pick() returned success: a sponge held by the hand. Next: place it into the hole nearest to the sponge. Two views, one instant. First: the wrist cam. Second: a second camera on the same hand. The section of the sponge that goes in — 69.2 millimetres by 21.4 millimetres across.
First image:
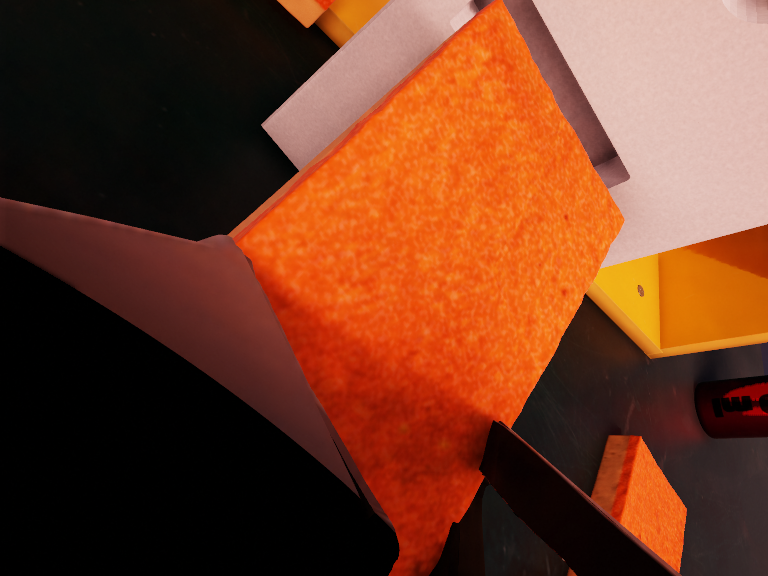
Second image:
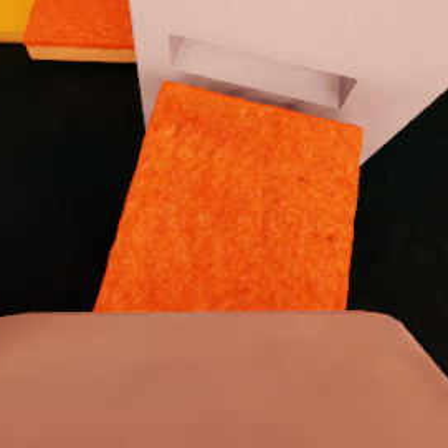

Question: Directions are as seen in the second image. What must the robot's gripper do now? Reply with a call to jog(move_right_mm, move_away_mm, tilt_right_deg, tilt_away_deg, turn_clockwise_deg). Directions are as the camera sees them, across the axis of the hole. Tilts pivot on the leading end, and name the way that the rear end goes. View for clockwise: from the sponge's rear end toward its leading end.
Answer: jog(-3.1, 1.5, 1, -12, -2)

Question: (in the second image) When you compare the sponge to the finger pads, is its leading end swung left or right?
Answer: Right
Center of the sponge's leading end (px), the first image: (539, 132)
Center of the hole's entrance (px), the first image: (541, 101)
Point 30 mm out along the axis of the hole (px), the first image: (513, 151)
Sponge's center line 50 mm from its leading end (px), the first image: (444, 252)
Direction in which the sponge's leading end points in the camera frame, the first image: [0.57, -0.69, 0.45]
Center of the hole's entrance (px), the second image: (259, 73)
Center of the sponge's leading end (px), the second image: (261, 109)
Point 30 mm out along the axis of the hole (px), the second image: (245, 146)
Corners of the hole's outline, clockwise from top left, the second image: (169, 33), (361, 79), (339, 109), (169, 68)
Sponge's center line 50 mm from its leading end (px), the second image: (229, 263)
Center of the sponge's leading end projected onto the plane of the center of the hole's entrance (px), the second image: (268, 73)
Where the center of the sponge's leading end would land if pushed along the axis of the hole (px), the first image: (552, 106)
